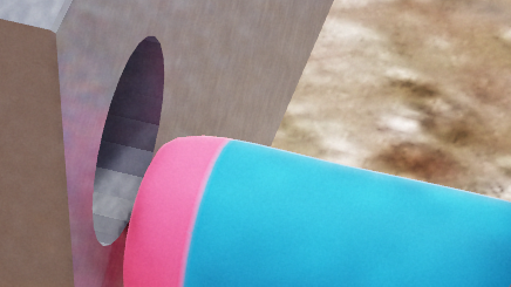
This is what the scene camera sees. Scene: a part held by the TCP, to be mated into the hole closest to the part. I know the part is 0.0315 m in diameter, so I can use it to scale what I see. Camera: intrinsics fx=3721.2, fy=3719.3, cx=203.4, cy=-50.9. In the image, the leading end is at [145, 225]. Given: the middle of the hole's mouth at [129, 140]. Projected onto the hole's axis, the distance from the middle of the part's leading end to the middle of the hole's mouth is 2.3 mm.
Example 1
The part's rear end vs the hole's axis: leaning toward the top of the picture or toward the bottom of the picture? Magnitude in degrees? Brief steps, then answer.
Leading end at [145, 225]
30 mm back along its center line: [334, 267]
If it were straight, that would be at [332, 270]
The difference has a component of 3.2 px toward the top of the picture
At about 6.63 px/mm, that's 3.2 / 6.63 = 0.5 mm
Its rear end leans asin(0.5 / 30) = 1° that way, so its leading end points toward the bottom of the picture
Answer: 1° up

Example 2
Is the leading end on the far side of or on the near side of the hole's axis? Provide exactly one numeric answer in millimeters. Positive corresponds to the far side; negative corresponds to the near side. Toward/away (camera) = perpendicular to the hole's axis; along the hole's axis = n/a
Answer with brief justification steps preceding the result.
Leading end at [145, 225], hole at [129, 140]
Gap along the axis ≈ 2.3 mm
Pushed straight in, it lands at [131, 222]
Its miss has a component of 21.1 px to the far side
Scale that way ≈ 1.63 px/mm
Offset = 21.1 / 1.63 = 12.9 mm
Answer: +12.9

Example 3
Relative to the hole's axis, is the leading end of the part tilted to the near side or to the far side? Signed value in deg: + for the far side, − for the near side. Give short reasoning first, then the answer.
Leading end at [145, 225]
30 mm back along its center line: [334, 267]
If it were straight, that would be at [332, 270]
The difference has a component of 0.7 px to the far side
At about 1.27 px/mm, that's 0.7 / 1.27 = 0.6 mm
Its rear end leans asin(0.6 / 30) = 1° that way, so its leading end points to the near side
Answer: -1

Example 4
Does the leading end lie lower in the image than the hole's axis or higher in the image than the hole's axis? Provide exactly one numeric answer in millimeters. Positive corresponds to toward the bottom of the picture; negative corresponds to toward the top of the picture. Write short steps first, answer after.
Leading end at [145, 225], hole at [129, 140]
Gap along the axis ≈ 2.3 mm
Pushed straight in, it lands at [131, 222]
Its miss has a component of 79.0 px toward the bottom of the picture
Scale that way ≈ 6.6 px/mm
Offset = 79.0 / 6.6 = 12.0 mm
Answer: +12.0

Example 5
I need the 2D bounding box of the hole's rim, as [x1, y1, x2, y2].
[92, 35, 164, 246]

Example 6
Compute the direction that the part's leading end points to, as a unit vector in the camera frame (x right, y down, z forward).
[-0.96, -0.19, 0.22]

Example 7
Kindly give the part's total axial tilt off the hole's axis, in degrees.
1
